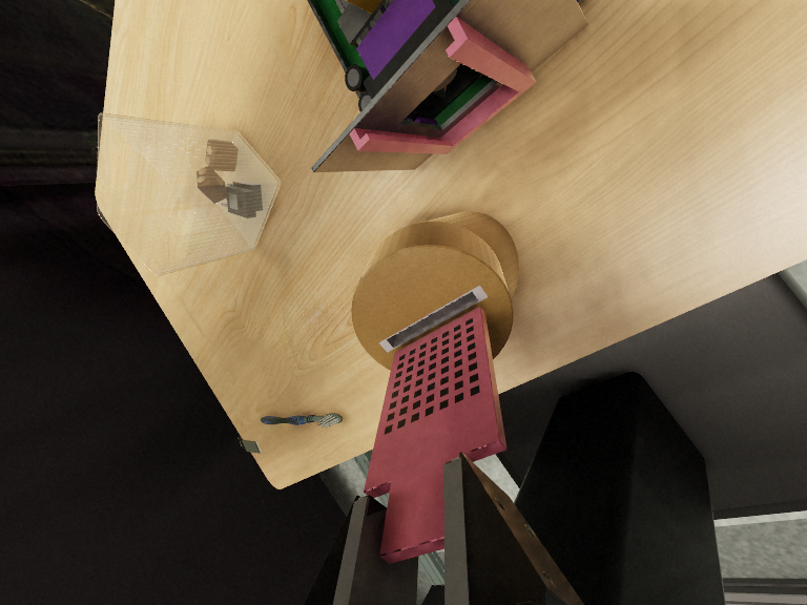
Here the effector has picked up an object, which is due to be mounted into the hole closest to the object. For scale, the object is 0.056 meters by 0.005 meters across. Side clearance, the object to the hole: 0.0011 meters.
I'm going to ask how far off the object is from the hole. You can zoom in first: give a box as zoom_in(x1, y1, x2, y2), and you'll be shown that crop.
zoom_in(210, 155, 660, 605)
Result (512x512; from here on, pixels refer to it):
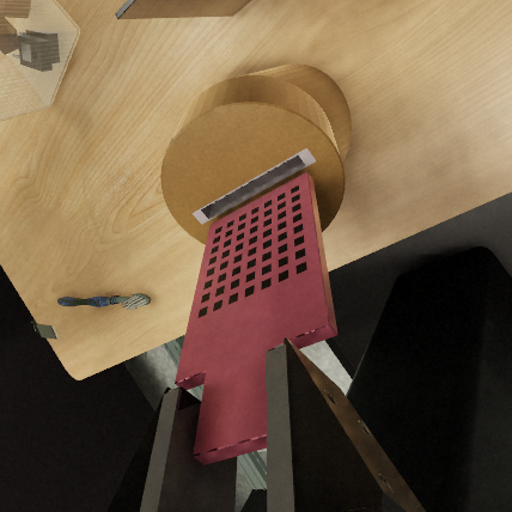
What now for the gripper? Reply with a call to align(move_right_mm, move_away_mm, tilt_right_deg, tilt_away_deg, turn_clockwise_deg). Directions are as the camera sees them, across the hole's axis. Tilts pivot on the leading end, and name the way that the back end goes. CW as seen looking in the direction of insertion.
align(-4.4, -2.1, 1, 1, 0)
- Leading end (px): [259, 201]
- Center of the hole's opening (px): [250, 188]
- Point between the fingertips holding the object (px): [250, 397]
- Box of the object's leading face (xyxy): [211, 170, 311, 228]
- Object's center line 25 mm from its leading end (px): [257, 233]
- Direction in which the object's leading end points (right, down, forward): [0.11, -0.48, 0.87]
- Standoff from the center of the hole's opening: 7 mm
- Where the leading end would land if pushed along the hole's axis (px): [259, 192]
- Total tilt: 1°
